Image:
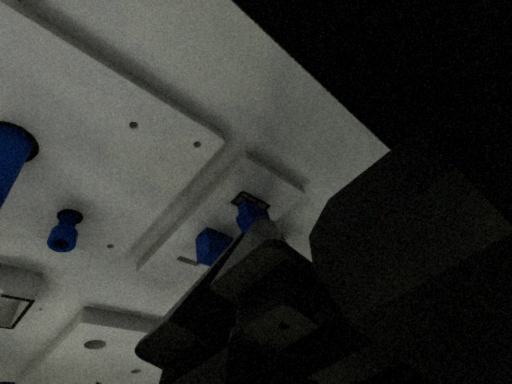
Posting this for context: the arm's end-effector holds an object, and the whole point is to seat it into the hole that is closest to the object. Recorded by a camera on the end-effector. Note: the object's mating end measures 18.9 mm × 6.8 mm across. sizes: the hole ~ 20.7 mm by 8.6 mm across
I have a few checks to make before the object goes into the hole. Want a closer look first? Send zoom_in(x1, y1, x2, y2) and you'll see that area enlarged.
zoom_in(210, 170, 310, 270)
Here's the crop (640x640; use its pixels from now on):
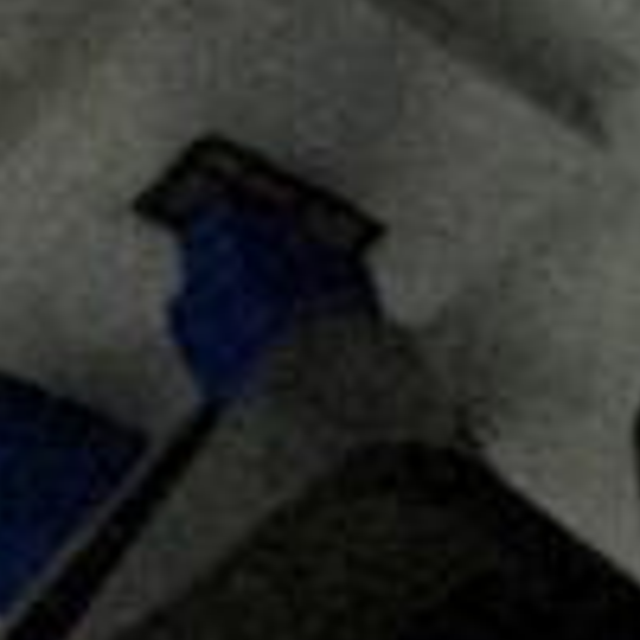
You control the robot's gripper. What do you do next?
Move the object 2.5 mm away from the viewer. Then slide it straight in.
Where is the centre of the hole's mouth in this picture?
[263, 218]
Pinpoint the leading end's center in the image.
[273, 245]
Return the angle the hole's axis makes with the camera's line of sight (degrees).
46 degrees
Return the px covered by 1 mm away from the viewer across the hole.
7.3
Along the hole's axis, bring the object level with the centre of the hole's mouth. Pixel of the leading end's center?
[261, 199]
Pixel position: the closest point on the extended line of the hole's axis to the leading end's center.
[275, 264]
